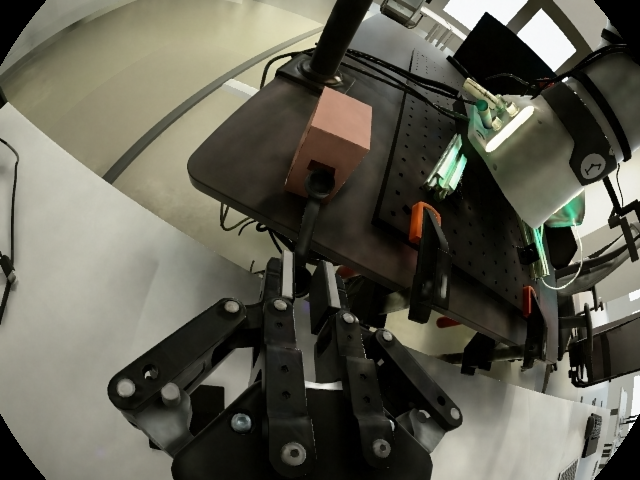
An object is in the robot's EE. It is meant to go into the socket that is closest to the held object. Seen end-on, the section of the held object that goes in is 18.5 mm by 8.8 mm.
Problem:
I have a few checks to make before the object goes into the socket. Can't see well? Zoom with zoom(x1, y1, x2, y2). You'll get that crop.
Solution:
zoom(260, 140, 400, 280)
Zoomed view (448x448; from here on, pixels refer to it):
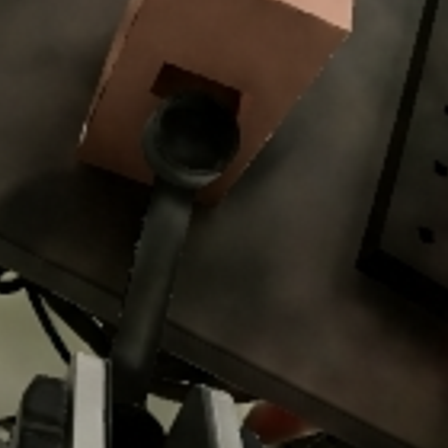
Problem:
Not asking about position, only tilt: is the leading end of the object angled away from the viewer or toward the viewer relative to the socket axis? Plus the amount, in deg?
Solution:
Toward, 15°
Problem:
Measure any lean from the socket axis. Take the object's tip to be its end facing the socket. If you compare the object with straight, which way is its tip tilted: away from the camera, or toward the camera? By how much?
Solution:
Toward the camera, 15 degrees
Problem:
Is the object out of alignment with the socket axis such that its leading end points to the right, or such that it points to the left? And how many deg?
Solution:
0°
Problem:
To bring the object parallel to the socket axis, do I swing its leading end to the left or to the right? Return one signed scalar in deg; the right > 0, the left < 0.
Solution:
0
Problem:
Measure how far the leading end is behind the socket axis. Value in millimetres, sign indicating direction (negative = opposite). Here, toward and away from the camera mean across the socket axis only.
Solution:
-0.1
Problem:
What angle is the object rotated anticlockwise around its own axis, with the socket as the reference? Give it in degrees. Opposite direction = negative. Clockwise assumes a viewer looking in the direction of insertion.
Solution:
-2
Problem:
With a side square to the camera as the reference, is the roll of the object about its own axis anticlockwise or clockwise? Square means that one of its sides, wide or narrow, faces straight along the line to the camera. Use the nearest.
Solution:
Clockwise
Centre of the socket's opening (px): [201, 94]
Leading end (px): [200, 99]
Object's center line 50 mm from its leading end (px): [147, 330]
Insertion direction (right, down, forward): [0.17, -0.88, 0.45]
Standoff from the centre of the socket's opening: 1.5 mm
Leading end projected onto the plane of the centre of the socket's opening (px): [201, 94]
